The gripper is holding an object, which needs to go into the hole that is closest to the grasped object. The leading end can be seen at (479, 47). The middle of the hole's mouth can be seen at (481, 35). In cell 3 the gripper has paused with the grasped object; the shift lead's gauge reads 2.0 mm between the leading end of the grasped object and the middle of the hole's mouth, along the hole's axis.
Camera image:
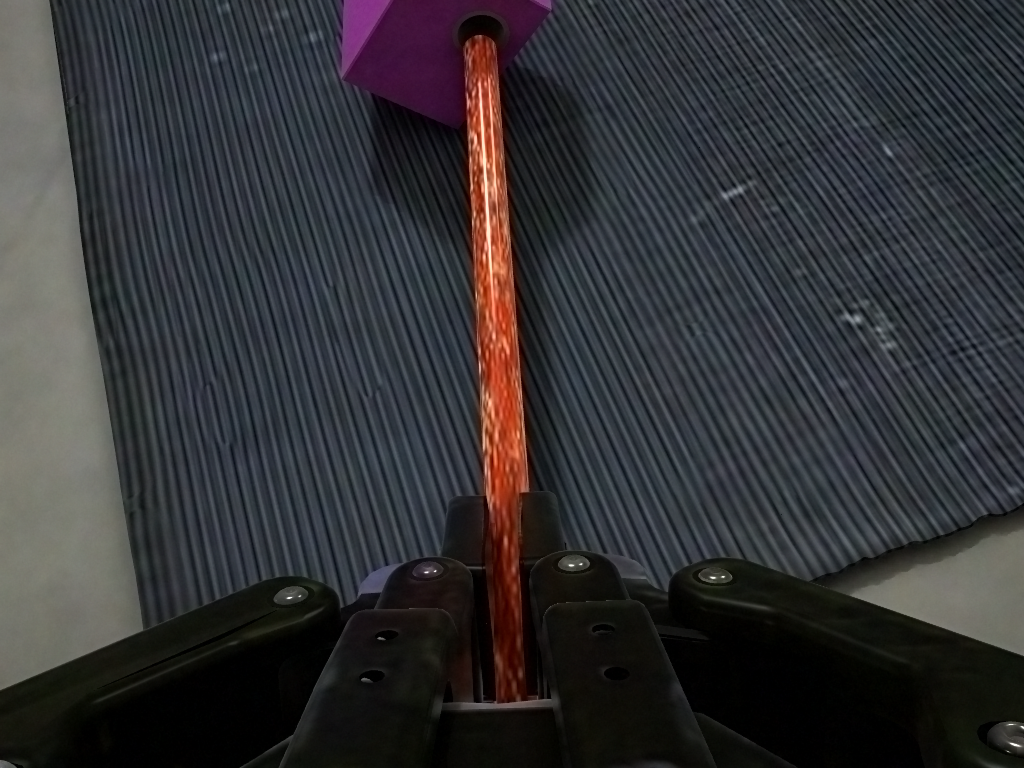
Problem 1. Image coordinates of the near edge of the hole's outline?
(479, 15)

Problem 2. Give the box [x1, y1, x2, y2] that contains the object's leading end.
[463, 34, 495, 61]

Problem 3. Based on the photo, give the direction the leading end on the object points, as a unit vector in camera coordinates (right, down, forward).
[-0.06, -0.85, 0.53]

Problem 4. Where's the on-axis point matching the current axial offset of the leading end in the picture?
(481, 40)

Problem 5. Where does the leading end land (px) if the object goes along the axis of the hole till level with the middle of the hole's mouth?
(479, 42)

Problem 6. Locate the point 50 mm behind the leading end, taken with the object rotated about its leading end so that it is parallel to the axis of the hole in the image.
(490, 189)

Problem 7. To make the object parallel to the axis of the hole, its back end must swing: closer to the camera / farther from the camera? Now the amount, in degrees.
farther, 1°

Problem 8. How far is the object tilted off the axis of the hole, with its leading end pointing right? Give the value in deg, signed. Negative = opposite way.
+1

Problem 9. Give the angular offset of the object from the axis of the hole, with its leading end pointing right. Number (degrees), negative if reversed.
+1

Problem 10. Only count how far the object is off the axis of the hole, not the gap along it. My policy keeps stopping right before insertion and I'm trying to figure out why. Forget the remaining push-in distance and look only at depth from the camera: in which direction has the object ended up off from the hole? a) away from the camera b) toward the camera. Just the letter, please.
a

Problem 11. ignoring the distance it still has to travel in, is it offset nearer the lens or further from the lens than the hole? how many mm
further from the lens, 2.4 mm

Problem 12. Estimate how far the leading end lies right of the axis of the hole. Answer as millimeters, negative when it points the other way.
-0.6

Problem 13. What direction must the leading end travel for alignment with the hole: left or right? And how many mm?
right, 0.6 mm
